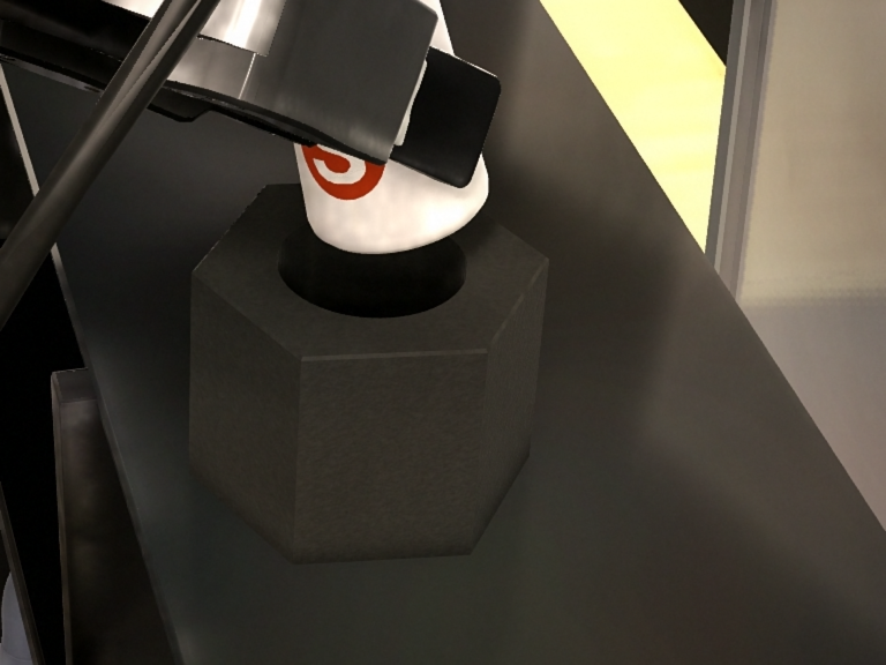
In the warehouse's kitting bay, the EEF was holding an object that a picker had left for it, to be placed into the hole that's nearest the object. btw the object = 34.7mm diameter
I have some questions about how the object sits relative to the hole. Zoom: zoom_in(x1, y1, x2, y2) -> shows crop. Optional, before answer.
zoom_in(200, 100, 650, 550)
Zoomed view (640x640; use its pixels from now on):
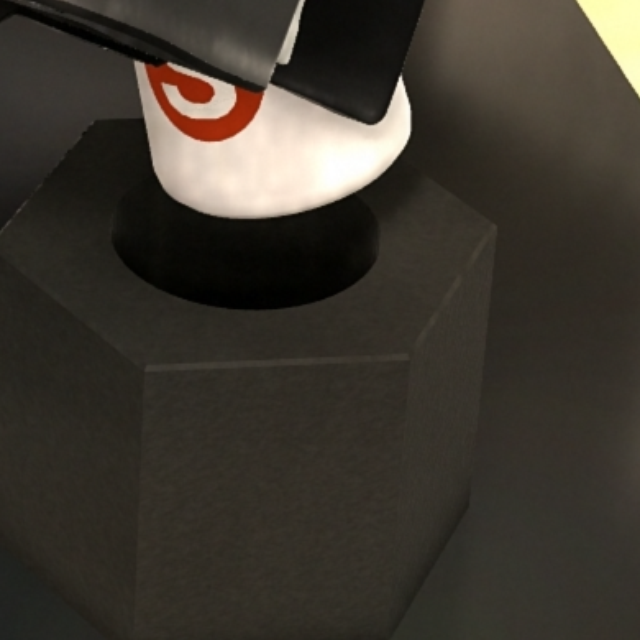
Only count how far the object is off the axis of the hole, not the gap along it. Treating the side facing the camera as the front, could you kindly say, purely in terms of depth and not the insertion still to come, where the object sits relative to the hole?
Behind it
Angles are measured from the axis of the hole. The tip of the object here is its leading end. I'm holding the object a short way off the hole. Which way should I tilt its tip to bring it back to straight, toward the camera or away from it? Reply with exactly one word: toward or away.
away
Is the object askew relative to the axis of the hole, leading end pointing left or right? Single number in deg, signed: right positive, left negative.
15
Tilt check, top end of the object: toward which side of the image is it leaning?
Left
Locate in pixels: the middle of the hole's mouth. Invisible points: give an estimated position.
[245, 232]
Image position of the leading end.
[287, 161]
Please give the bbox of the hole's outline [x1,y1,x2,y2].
[110, 158, 381, 309]
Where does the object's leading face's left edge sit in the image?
[165, 181]
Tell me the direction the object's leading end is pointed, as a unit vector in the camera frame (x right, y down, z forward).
[0.19, 0.84, 0.50]
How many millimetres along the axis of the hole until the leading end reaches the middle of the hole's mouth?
9.7 mm
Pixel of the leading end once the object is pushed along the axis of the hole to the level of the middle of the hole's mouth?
[283, 222]
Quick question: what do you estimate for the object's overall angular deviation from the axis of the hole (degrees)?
15°
